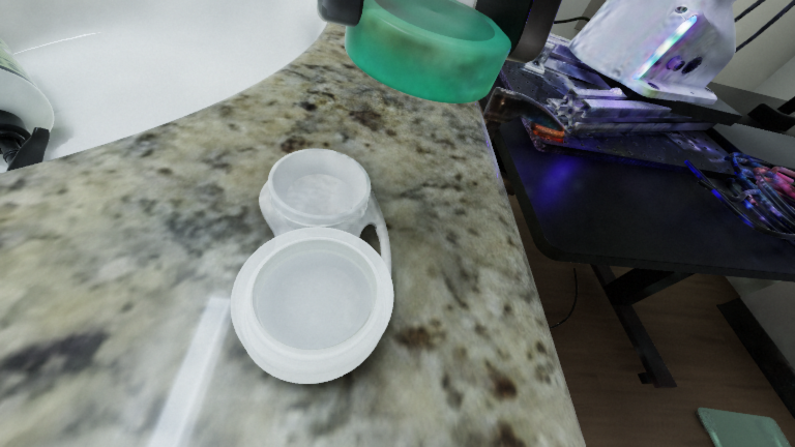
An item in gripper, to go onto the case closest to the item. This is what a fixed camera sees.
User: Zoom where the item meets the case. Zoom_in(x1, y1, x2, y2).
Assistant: zoom_in(180, 0, 510, 330)
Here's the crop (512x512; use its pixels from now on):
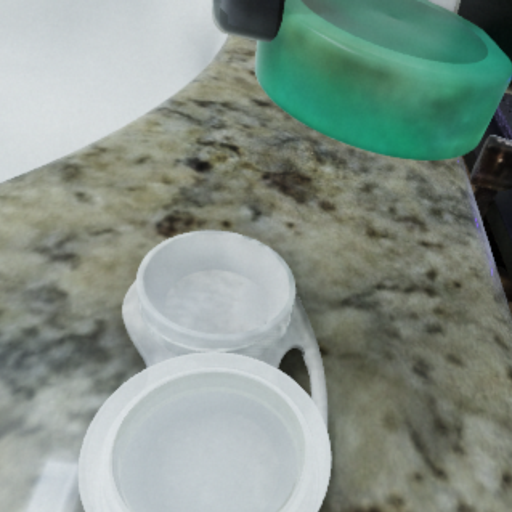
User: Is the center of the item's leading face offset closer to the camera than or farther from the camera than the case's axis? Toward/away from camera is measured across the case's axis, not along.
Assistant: farther
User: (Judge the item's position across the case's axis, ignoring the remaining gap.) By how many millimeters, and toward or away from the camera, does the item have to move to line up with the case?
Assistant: 5 mm toward the camera.
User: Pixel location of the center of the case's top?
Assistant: (219, 279)
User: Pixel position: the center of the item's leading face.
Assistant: (371, 96)
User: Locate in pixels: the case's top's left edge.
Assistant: (138, 265)
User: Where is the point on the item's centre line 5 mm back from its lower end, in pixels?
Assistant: (383, 55)
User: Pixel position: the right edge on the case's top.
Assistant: (296, 292)
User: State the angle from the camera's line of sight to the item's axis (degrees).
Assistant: 70 degrees
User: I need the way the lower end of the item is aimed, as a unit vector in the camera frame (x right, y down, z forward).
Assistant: [-0.24, 0.62, 0.75]
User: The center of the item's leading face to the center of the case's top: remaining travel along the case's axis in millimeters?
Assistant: 33 mm
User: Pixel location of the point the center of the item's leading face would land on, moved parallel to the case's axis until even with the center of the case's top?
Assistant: (323, 278)
